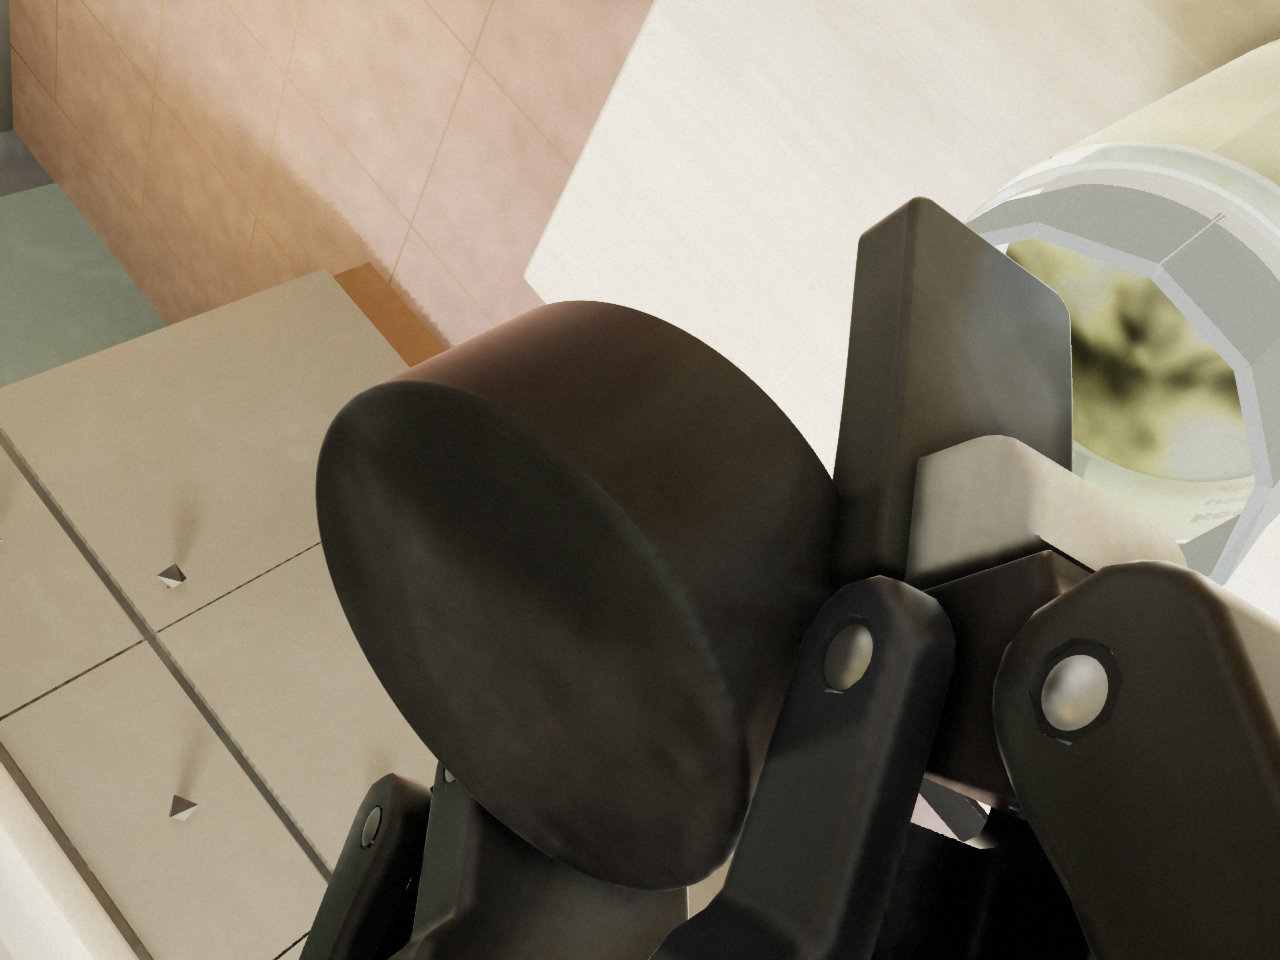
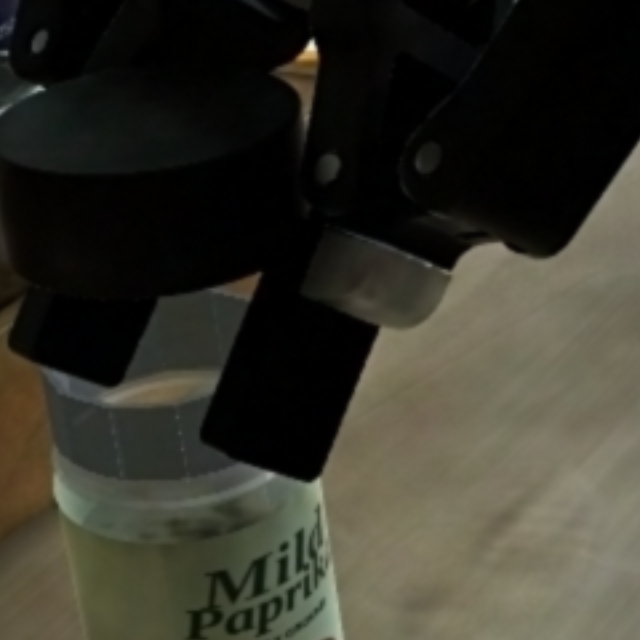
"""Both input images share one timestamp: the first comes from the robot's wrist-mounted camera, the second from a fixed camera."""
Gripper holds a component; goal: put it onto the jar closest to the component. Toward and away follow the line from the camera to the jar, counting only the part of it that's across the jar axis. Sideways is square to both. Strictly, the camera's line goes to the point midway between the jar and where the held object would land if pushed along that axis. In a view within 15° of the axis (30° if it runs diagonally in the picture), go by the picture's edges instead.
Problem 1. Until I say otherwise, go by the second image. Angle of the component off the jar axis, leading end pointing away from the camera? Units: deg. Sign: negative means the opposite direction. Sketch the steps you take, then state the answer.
If it were straight, the component would be seen about 65° from end-on
It's seen about 67° from end-on
Its back end leans 67 - 65 = 2° away from the camera, so its leading end points toward the camera
So: -2
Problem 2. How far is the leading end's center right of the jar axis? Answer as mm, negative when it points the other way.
2.4
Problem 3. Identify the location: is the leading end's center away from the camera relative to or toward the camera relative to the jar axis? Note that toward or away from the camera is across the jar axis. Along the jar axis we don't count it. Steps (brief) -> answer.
The second image: leading end at (160, 234), jar at (164, 345)
The first image: leading end at (650, 543), jar at (1031, 440)
Let g be the gap along the axis, d the offset away from the second image's camera, and s the offset to the right in the second image
s ≈ 2.4 mm
In the second image it looks 17.2 mm out along the axis: 0.88 g + 0.47 d = 17.2
In the first image it looks 31.3 mm out along the axis: 0.57 g - 0.52 d + 0.64 s = 31.3
Solving: g = 31.6 mm, d = -22.6 mm
So: toward
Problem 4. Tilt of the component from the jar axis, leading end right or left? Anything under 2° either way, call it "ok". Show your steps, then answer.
Leading end at (160, 234)
20 mm back along its center line: (143, 114)
If it were straight, that would be at (141, 116)
The difference has a component of 2.2 px right
At about 6.58 px/mm, that's 2.2 / 6.58 = 0.3 mm
Its back end leans asin(0.3 / 20) = 1° that way, so its leading end points left
So: ok
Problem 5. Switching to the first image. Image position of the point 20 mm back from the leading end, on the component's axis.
(499, 657)
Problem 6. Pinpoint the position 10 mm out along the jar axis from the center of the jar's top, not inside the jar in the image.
(983, 483)
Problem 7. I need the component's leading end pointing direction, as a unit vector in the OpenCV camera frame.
[0.63, -0.44, 0.64]
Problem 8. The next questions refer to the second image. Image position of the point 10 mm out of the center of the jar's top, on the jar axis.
(155, 293)
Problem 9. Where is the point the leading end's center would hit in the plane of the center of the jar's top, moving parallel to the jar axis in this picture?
(188, 407)
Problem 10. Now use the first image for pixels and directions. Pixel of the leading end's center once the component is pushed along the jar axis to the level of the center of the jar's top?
(834, 417)
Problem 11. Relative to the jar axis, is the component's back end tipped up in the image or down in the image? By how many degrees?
down, 2°
